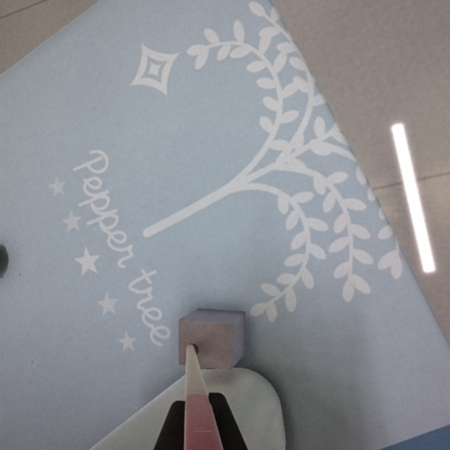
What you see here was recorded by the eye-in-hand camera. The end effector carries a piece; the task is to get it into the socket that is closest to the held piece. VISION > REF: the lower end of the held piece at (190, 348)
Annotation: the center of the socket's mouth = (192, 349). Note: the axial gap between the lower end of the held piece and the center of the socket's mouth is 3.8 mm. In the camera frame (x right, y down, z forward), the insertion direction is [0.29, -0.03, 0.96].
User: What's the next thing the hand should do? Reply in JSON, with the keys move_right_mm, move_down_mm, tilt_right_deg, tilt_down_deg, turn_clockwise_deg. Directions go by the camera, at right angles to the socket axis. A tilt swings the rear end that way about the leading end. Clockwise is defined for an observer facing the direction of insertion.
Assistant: {"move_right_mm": 0.0, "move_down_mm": 1.9, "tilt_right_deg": -21, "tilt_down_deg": 12, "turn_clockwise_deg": 0}
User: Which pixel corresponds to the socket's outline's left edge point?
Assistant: (187, 349)
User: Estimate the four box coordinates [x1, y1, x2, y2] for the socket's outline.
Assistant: [187, 343, 198, 355]
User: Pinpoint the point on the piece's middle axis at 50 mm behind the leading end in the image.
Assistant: (191, 358)
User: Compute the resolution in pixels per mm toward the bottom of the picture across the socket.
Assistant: 1.8
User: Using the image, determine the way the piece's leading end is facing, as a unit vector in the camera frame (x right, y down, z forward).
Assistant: [-0.08, 0.17, 0.98]
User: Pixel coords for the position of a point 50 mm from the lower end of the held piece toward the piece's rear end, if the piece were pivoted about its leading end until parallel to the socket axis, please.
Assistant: (149, 380)
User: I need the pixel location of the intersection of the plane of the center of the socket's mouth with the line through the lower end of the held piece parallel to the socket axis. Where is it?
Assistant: (192, 346)
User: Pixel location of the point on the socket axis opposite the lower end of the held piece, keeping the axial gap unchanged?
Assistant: (190, 351)
